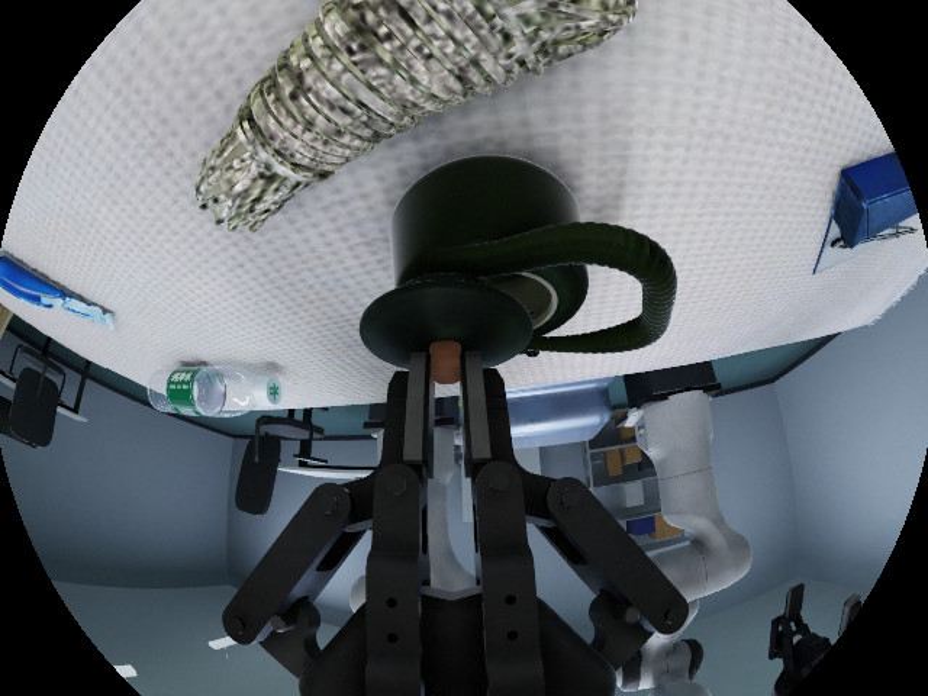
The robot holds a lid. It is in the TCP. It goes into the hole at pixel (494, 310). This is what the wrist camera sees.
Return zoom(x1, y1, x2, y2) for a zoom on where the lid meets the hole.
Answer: zoom(190, 90, 600, 500)
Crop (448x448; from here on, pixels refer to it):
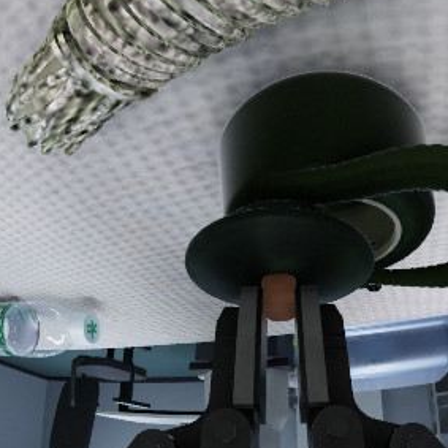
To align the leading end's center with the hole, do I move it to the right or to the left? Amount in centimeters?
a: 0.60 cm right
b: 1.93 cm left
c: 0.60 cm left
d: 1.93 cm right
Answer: d
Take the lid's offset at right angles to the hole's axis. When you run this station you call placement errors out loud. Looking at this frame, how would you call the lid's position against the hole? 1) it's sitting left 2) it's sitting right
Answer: 1
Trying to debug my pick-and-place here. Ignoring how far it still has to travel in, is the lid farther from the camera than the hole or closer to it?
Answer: Closer
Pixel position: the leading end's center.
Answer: (279, 239)
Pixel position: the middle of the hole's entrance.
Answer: (332, 240)
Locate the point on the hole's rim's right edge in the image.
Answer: (395, 238)
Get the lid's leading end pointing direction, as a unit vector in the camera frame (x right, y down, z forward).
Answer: [-0.03, -0.89, 0.46]
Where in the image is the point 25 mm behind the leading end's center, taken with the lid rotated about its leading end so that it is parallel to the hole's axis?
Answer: (280, 308)
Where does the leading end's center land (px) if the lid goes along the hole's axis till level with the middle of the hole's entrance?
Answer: (279, 213)
